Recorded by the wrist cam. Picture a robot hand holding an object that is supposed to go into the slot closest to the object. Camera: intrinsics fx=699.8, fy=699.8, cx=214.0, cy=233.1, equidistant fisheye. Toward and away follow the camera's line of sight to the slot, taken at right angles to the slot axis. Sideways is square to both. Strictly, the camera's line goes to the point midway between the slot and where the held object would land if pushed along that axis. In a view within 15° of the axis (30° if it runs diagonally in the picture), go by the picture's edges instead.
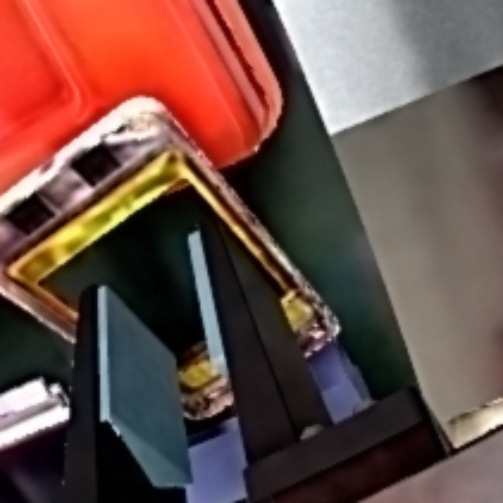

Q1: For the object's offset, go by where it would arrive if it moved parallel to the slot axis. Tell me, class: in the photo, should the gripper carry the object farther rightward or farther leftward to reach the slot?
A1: It should carry it farther leftward.
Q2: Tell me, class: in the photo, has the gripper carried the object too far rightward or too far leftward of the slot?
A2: It has carried it too far rightward.
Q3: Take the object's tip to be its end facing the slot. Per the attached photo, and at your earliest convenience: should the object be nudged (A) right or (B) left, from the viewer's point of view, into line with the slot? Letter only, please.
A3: B
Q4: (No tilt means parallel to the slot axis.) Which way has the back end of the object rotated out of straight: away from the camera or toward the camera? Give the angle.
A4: Toward the camera, 2°
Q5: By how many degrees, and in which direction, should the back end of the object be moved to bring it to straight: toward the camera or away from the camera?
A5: 2°, away from the camera
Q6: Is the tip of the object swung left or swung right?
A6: It's swung right.
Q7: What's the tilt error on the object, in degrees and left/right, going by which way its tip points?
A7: 6° right
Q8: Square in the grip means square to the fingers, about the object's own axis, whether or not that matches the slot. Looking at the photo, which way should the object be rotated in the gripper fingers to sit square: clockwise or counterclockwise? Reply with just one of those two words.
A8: clockwise
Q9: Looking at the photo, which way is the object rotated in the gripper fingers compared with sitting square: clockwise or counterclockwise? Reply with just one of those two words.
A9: counterclockwise
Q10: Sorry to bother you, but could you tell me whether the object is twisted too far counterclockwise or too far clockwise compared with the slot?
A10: Counterclockwise
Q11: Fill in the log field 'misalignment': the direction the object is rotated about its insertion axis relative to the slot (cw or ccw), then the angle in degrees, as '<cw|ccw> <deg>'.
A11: ccw 7
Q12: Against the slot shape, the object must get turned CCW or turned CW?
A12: CW
